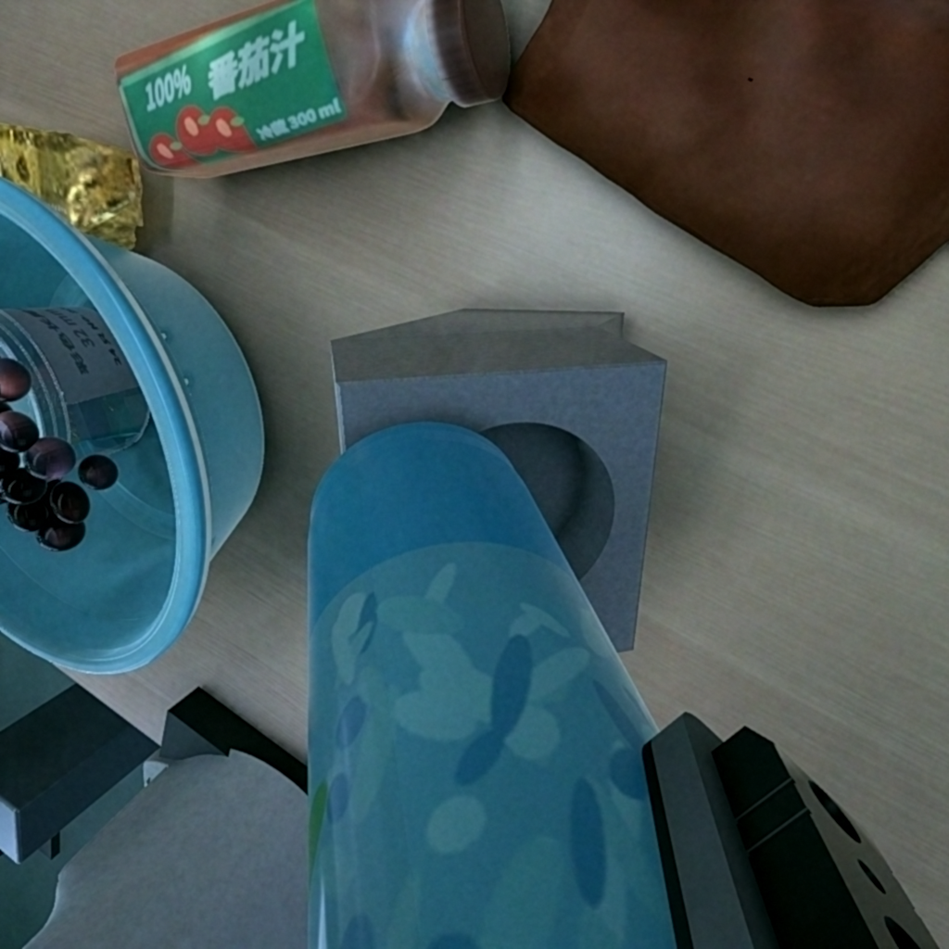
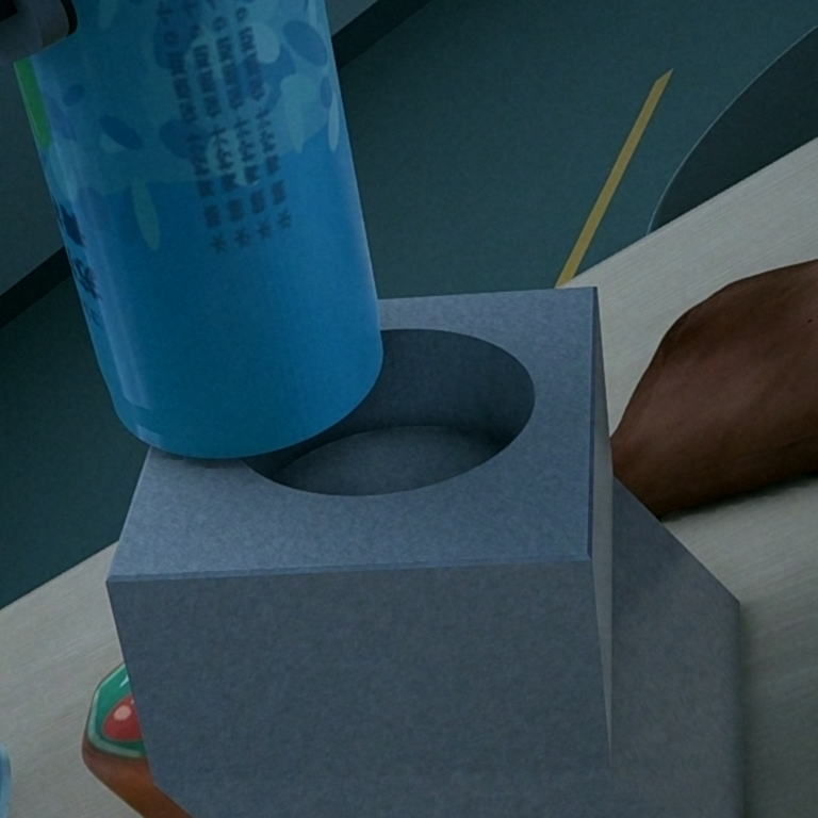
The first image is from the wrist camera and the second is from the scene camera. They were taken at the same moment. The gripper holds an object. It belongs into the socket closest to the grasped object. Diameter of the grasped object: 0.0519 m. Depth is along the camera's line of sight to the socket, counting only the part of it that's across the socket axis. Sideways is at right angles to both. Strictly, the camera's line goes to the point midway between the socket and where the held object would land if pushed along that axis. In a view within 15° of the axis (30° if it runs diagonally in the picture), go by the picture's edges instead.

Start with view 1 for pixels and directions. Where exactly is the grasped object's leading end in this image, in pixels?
(419, 516)
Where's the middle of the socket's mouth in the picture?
(514, 524)
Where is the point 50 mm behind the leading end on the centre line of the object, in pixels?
(460, 676)
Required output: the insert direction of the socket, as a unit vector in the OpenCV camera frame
[-0.22, -0.40, 0.89]
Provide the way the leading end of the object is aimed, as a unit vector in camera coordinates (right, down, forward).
[-0.22, -0.51, 0.84]
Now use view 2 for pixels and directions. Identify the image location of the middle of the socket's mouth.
(381, 407)
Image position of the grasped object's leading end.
(247, 369)
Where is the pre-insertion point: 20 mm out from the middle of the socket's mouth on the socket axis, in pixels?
(367, 312)
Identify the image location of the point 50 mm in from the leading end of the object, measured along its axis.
(194, 141)
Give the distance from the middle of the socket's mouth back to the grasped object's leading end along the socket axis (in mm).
5 mm
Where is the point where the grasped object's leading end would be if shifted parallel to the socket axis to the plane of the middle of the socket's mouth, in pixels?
(251, 392)
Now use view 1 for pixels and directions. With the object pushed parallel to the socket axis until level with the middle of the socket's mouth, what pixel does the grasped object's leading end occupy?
(416, 507)
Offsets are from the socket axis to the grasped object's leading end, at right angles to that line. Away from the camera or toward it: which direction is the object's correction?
Away from the camera.
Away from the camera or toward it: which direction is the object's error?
Toward the camera.
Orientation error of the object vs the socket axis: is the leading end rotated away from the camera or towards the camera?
towards
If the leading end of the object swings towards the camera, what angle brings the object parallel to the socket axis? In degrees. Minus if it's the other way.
-6.4
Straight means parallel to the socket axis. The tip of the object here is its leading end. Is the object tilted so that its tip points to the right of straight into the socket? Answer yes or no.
yes
